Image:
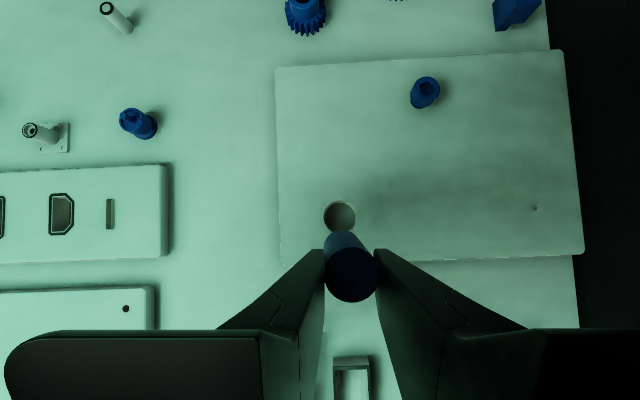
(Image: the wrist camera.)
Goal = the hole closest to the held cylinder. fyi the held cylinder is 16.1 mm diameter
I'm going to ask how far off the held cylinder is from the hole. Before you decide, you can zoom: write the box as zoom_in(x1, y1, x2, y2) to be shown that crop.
zoom_in(270, 170, 410, 310)
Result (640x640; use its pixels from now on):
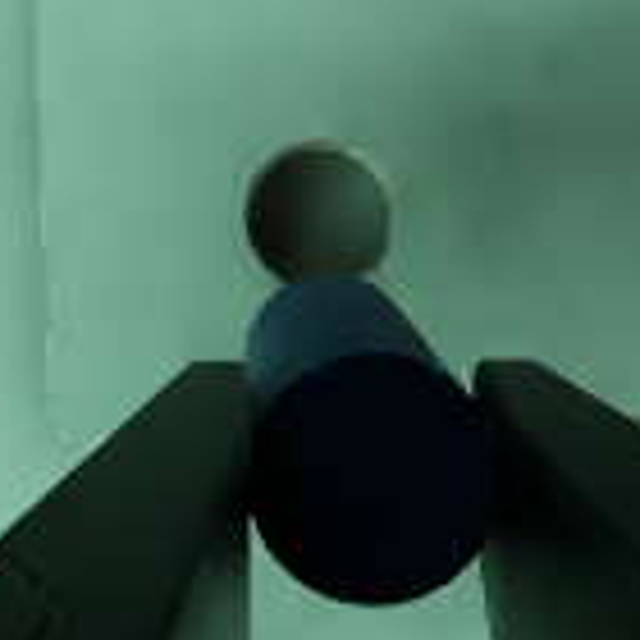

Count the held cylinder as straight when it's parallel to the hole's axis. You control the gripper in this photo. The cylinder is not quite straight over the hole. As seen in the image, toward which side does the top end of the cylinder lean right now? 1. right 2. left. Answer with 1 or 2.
1

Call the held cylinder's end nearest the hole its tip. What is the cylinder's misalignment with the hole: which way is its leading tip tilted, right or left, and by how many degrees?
Left, 2.0 degrees

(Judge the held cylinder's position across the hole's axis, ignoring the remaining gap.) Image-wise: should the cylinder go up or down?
Up

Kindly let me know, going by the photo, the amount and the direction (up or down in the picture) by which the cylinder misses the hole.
Down, 14.4 mm

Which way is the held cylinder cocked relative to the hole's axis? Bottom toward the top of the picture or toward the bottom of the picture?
Up

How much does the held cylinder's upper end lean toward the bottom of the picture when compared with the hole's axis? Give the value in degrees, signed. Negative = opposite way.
5.9
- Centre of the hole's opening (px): [321, 214]
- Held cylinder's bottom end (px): [329, 358]
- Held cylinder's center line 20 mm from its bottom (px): [343, 397]
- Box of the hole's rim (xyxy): [246, 139, 398, 291]
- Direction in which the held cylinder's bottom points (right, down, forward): [0.01, -0.02, 1.00]
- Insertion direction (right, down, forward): [0.04, 0.09, 1.00]
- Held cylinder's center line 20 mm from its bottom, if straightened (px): [335, 371]
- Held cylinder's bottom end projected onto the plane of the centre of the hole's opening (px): [324, 345]
